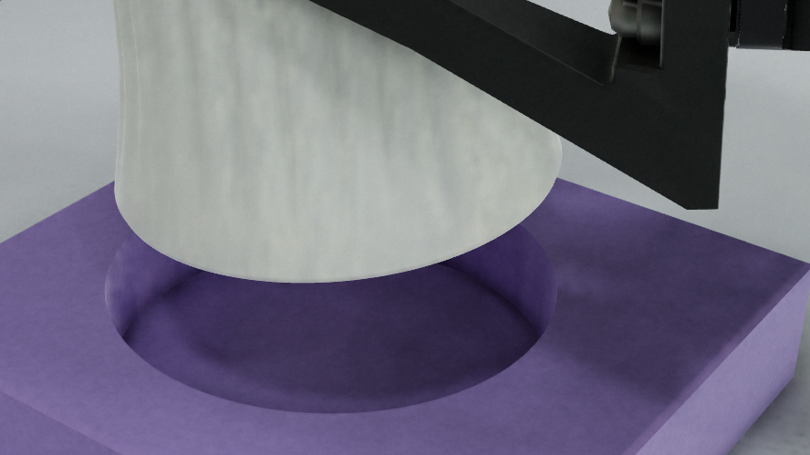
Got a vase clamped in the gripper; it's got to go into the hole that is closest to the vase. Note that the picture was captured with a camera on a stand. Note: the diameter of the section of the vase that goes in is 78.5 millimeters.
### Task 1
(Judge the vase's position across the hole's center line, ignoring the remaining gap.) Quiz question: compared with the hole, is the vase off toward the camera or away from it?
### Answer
Away from it
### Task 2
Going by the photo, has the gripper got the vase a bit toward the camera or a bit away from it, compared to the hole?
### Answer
A bit away from the camera, 4.1 mm.
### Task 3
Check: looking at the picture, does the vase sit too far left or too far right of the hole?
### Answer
Too far right
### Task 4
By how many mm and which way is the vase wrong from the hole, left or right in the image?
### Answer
1.1 mm right
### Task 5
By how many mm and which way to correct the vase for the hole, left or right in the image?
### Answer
1.1 mm left
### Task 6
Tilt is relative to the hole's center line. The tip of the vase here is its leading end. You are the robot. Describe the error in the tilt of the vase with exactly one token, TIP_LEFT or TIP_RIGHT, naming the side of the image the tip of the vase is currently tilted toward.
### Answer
TIP_RIGHT
